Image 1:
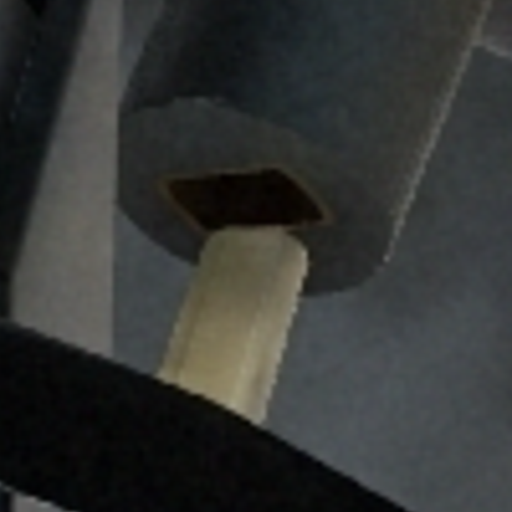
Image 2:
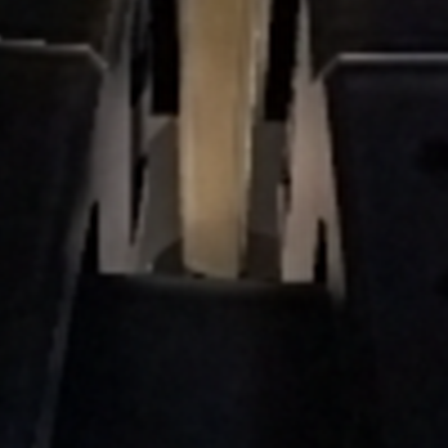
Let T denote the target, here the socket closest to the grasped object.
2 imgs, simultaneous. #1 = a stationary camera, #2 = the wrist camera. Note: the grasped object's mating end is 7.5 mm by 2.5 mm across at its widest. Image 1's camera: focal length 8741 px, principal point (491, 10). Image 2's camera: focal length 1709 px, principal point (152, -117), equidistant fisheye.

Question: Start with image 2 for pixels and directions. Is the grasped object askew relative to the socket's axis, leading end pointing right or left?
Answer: Right

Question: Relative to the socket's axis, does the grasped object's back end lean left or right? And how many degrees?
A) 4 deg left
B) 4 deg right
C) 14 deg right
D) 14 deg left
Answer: A

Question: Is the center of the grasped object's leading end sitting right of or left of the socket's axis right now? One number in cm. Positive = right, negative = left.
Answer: -0.3

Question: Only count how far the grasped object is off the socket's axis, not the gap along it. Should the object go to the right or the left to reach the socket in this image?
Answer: The right

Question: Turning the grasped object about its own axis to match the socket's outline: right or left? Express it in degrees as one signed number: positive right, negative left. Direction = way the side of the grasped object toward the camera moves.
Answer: 16

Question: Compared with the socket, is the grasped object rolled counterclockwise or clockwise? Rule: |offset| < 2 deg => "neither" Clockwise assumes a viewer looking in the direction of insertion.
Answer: Clockwise

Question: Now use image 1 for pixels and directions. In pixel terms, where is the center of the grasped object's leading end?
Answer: (262, 237)

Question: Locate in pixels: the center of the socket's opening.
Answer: (244, 200)

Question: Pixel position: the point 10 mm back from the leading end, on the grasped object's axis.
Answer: (223, 353)

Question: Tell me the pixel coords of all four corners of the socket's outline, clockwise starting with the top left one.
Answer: (160, 181), (286, 167), (329, 220), (203, 233)

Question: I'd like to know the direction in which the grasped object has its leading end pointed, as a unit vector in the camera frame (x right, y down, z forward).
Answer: [0.25, -0.76, 0.61]

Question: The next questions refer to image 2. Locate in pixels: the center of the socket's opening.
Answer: (235, 292)

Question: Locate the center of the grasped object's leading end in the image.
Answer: (212, 269)

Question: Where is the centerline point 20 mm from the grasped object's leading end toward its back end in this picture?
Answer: (217, 140)

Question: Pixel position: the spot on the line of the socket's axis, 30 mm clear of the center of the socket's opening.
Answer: (266, 99)

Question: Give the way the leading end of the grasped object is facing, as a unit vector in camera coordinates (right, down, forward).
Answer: [0.00, 0.83, 0.56]

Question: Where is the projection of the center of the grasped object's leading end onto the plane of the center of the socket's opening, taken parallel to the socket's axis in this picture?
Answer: (208, 290)

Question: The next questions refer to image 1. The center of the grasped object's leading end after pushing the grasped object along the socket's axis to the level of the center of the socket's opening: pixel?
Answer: (279, 196)
